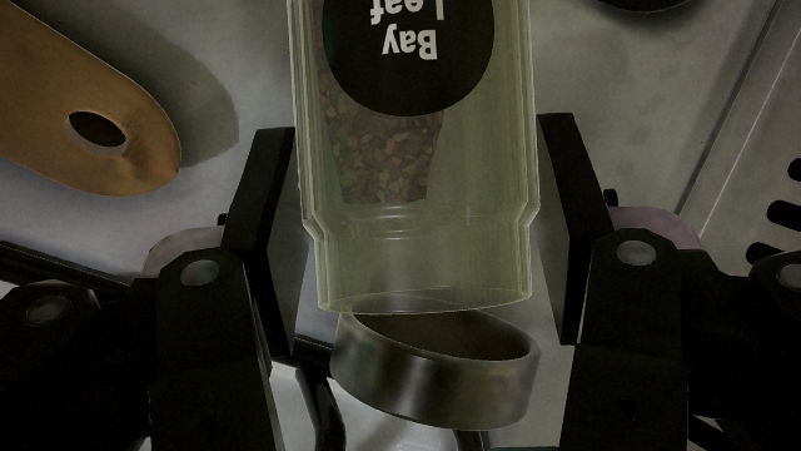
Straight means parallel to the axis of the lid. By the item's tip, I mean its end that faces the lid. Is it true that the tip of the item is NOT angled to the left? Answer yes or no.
yes

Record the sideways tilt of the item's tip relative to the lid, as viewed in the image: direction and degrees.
Right, 15.6°

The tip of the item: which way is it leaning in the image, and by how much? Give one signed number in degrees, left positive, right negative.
-15.6°

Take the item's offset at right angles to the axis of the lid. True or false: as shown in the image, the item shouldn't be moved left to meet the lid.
True

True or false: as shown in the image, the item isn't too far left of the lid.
False

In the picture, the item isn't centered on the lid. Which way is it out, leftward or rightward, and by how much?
Leftward, 4 mm

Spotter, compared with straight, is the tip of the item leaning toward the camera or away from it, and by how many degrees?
Toward the camera, 7.3°

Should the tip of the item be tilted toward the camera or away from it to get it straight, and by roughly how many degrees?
Away from the camera, 7.3°

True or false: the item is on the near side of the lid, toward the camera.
True

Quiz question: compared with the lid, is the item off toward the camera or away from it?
Toward it
